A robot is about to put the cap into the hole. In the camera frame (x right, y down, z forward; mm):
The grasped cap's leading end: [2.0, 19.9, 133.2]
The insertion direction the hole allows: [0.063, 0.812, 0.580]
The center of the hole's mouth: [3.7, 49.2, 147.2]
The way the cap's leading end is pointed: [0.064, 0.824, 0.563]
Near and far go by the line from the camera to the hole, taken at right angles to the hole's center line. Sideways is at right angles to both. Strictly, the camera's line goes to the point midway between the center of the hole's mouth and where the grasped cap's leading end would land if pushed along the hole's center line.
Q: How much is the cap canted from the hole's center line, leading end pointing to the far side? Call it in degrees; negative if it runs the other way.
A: -1.2
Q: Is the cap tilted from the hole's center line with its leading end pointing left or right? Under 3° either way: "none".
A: none
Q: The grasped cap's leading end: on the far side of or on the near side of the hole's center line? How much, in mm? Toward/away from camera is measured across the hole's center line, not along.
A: far side, 5.6 mm
